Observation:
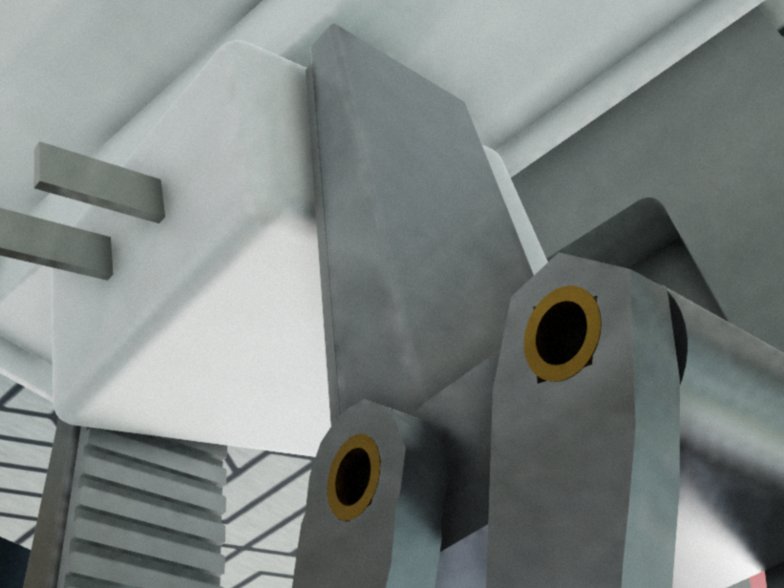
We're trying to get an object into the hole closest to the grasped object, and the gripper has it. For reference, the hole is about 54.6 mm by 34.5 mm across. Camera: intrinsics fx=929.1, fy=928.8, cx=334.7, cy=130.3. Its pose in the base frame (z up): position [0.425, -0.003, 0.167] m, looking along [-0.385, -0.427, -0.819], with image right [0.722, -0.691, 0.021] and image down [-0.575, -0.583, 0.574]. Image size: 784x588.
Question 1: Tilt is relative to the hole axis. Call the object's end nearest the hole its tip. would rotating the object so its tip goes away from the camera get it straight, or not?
yes

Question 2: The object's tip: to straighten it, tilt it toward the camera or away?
Away, by 3.7°.

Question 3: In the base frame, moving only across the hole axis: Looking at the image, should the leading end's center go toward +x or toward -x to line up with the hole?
+x

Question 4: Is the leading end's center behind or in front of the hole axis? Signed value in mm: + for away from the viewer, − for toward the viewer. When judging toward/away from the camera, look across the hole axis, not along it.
1

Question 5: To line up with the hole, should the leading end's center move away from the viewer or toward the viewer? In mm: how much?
1 mm toward

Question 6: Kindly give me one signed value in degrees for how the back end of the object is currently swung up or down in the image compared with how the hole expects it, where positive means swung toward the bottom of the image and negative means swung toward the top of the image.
+8.4°

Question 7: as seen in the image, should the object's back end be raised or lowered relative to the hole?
it should be raised.

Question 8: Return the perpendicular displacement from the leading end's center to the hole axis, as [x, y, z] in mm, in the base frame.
[5.4, 0.8, -3.2]

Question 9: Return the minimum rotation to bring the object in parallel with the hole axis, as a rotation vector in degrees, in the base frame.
[-2, 2, -9]

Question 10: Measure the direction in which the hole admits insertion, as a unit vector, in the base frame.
[0.00, -0.97, -0.25]

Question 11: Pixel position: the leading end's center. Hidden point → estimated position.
(425, 310)

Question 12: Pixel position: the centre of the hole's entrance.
(566, 341)

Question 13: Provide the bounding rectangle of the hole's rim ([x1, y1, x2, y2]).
[428, 190, 745, 495]

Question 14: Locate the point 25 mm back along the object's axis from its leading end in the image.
(302, 276)

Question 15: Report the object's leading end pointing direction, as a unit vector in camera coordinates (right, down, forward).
[0.76, 0.30, 0.57]

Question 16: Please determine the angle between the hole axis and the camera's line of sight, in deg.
33.8

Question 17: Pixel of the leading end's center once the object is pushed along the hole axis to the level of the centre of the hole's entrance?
(548, 371)

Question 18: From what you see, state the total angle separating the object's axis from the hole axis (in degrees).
9.2
